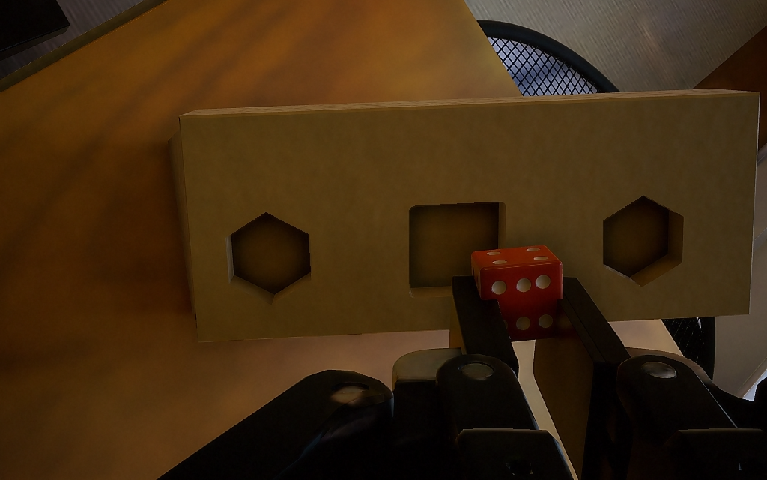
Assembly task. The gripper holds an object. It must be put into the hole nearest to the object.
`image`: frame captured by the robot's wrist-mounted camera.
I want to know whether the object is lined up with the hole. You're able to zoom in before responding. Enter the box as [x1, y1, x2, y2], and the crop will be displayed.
[350, 110, 660, 420]
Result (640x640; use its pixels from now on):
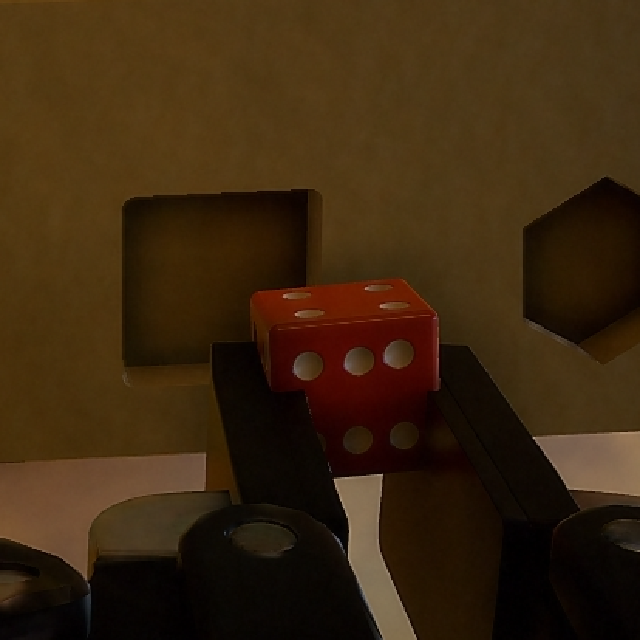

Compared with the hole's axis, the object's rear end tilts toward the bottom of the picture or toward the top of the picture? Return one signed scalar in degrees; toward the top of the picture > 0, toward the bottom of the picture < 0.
1

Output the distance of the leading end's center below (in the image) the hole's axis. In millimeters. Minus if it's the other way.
3

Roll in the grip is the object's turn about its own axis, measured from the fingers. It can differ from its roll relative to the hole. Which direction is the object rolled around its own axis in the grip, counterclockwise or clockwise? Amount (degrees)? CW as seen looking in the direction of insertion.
Counterclockwise, 5°

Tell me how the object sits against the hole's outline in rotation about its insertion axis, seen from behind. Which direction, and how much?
Counterclockwise, 3 degrees

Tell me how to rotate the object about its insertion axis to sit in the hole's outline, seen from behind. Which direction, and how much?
Clockwise, 3 degrees
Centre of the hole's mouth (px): (222, 289)
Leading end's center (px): (329, 357)
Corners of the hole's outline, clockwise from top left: (117, 197), (321, 188), (323, 378), (123, 388)
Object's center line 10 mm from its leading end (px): (350, 384)
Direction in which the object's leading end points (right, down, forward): [-0.05, -0.19, 0.98]
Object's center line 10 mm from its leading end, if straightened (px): (350, 385)
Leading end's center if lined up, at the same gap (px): (245, 327)
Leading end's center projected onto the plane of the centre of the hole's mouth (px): (298, 317)
